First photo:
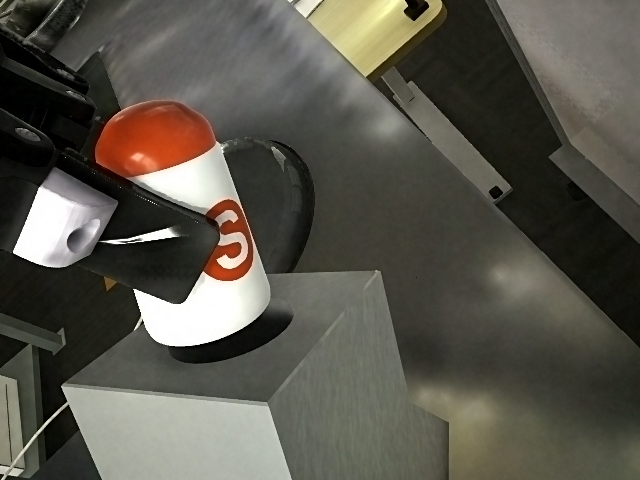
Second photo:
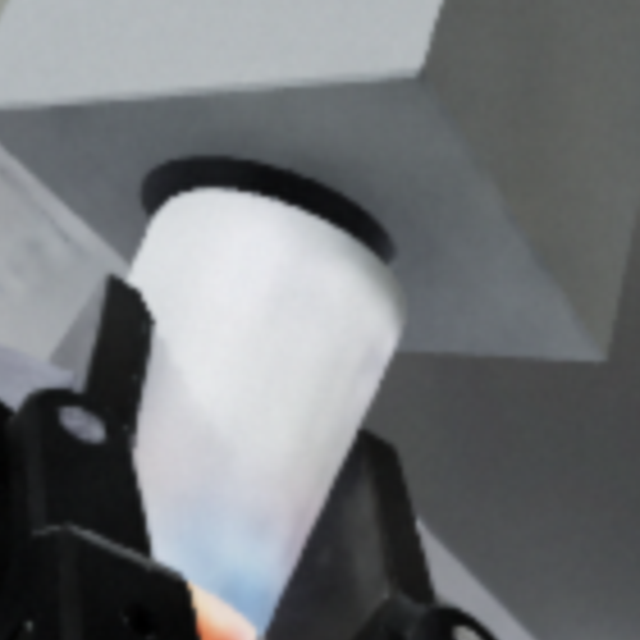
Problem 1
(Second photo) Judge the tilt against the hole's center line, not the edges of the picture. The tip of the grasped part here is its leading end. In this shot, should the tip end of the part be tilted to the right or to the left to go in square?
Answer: It should be tilted to the left.
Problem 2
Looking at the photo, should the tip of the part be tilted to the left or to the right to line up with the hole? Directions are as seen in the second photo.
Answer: To the left.
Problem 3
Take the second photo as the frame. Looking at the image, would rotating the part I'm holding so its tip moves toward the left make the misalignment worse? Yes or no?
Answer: No
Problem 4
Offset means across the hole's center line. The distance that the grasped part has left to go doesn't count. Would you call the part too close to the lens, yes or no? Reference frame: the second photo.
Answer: Yes
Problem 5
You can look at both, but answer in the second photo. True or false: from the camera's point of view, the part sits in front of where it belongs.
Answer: True
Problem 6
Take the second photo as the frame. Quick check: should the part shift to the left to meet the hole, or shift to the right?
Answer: It should shift to the left.
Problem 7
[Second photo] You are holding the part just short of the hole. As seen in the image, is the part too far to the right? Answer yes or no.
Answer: Yes
